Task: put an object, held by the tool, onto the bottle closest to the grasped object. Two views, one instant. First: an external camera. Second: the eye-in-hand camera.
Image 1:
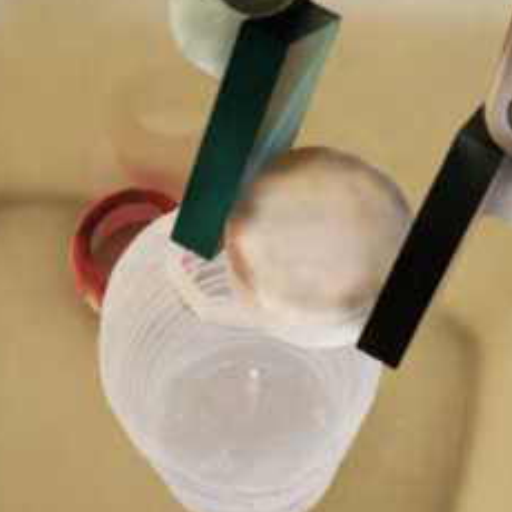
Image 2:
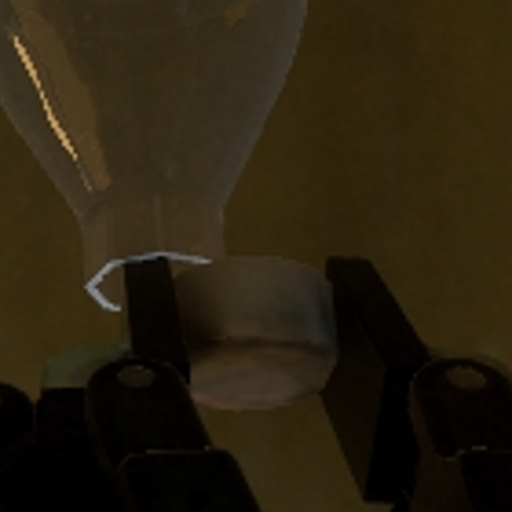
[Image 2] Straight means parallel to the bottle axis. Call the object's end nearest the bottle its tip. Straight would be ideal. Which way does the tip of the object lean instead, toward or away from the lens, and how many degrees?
Away from the lens, 4°
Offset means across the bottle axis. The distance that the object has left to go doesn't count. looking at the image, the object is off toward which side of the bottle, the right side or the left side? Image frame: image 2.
the right side
